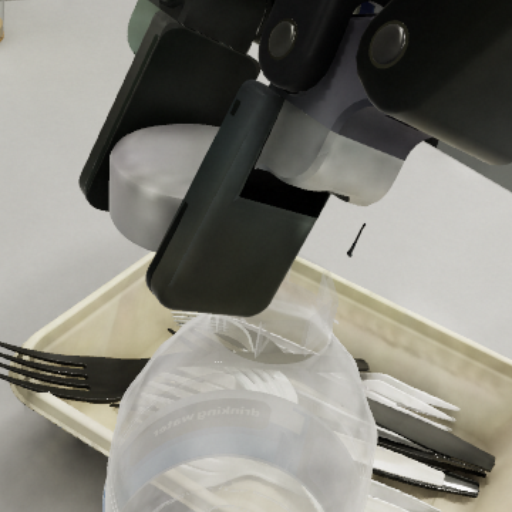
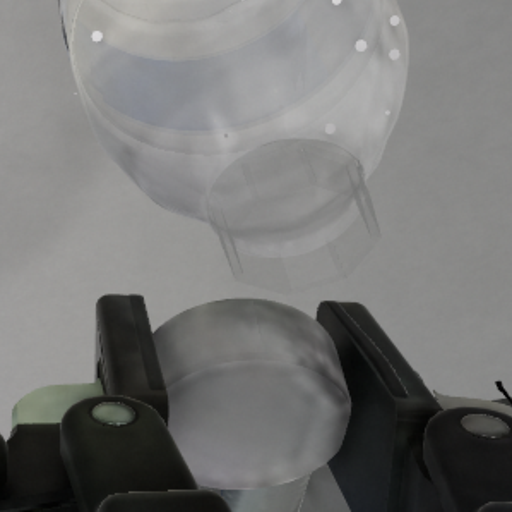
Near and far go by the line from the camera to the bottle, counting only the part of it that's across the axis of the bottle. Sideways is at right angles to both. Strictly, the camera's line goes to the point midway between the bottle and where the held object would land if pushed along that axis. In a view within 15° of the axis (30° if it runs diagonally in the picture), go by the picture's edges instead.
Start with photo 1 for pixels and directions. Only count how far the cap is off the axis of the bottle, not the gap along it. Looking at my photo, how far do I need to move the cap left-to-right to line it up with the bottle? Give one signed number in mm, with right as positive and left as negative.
+17.3 mm
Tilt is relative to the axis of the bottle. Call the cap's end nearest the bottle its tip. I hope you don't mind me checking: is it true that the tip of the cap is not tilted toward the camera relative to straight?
No
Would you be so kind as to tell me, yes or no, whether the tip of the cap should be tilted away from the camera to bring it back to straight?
Yes
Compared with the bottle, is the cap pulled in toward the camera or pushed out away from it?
Pushed out
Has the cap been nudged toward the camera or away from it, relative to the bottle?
Away from it
